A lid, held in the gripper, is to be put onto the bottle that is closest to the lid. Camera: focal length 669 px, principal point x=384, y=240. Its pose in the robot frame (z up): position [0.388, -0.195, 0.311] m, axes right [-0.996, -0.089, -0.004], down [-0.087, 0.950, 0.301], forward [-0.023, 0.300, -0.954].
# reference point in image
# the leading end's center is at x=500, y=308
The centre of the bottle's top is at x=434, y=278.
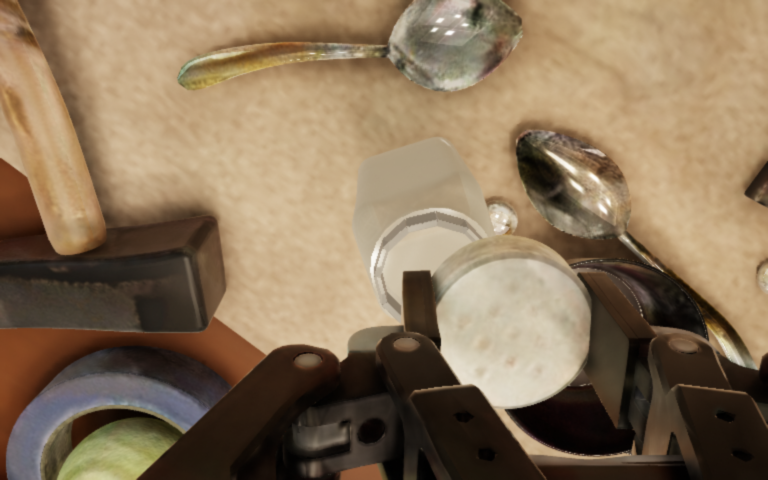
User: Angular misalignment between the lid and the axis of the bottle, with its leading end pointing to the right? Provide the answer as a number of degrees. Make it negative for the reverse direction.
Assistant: -0.7

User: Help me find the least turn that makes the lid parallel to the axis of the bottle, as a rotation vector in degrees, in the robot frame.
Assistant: [0, 1, 0]

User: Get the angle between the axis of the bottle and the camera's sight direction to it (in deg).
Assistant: 21.2°

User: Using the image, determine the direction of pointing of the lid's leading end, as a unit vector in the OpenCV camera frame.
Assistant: [-0.01, -0.30, 0.95]

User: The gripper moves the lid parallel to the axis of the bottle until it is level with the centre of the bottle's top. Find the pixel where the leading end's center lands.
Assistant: x=487, y=277

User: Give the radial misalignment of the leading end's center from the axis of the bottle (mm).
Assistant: 15.2 mm
